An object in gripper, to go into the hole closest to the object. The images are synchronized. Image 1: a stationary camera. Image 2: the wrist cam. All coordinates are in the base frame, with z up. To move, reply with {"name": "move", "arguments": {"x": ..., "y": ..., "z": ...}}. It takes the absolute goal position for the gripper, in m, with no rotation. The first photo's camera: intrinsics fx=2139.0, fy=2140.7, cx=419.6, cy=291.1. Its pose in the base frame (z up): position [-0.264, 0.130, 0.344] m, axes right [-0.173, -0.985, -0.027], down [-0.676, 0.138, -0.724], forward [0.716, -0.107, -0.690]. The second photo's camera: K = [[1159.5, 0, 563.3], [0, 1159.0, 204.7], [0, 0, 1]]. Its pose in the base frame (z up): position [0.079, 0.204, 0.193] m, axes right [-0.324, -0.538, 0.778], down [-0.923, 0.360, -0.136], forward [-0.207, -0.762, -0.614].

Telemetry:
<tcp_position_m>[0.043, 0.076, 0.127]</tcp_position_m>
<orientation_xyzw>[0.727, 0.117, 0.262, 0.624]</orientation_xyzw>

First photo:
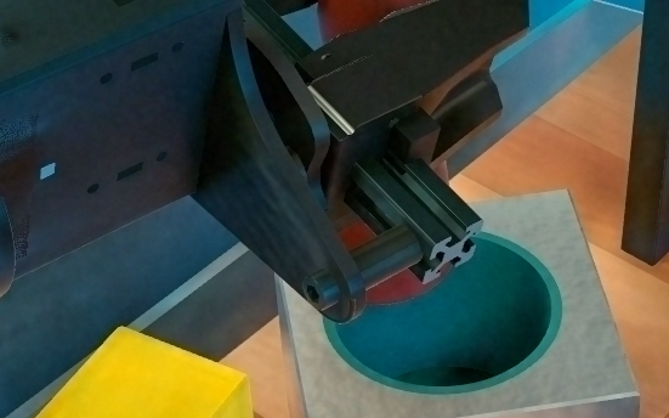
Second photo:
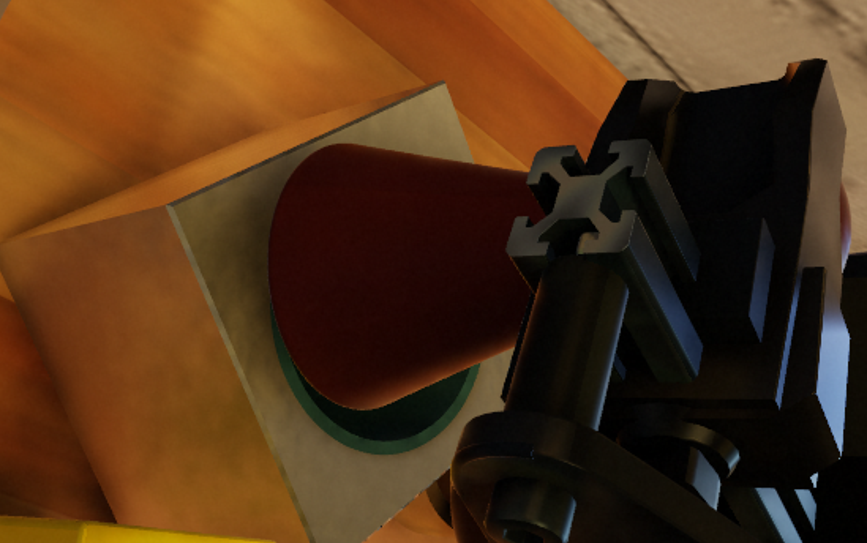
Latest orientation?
[0.727, 0.117, 0.262, 0.624]
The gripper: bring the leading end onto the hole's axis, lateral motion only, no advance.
{"name": "move", "arguments": {"x": 0.032, "y": 0.062, "z": 0.127}}
